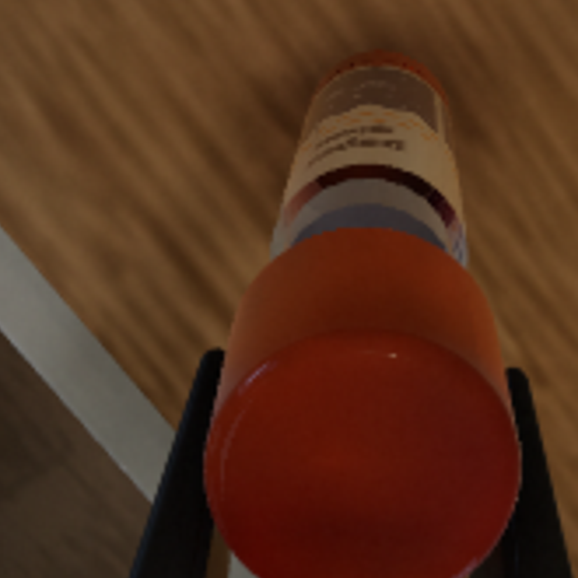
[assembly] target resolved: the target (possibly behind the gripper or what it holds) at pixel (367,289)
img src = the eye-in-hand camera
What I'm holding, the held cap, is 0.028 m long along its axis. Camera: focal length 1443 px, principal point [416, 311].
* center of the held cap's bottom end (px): [364, 353]
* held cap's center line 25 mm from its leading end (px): [369, 470]
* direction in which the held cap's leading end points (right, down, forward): [-0.05, -0.37, 0.93]
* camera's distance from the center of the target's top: 17.6 cm
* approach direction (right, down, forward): [-0.03, -0.36, 0.93]
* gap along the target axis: 3.16 cm
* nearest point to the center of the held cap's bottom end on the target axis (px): [366, 398]
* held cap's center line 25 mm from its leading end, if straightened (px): [361, 469]
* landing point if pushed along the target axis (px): [365, 250]
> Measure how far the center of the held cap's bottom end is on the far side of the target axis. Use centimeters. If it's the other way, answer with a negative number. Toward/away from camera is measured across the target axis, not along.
-0.50
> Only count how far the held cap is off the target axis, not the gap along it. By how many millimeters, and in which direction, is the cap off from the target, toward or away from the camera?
5.0 mm toward the camera
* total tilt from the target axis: 1.4 deg
